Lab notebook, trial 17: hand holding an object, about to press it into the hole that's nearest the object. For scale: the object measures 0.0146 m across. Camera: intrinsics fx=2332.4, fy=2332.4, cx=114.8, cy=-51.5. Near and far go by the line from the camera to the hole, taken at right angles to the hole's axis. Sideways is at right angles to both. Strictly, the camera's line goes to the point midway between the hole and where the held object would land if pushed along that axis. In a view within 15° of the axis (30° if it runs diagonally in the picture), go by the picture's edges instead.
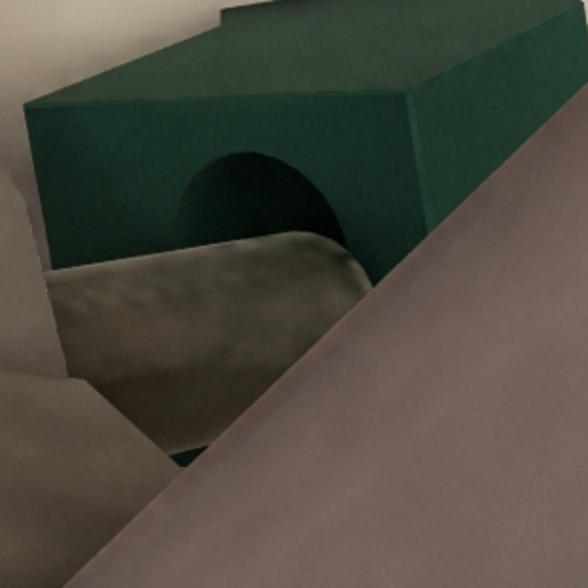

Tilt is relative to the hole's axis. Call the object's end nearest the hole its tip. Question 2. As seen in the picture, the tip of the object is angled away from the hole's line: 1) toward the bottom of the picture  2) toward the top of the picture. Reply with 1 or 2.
1

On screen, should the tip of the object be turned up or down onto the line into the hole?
up

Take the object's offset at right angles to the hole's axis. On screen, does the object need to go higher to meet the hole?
Yes

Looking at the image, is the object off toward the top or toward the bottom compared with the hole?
It's off toward the bottom of the image.

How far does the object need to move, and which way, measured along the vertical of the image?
7 mm toward the top

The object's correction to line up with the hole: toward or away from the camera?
Away

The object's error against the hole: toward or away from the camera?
Toward

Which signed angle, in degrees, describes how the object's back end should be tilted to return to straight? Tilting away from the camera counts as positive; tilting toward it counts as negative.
-2°

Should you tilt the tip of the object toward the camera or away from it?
away
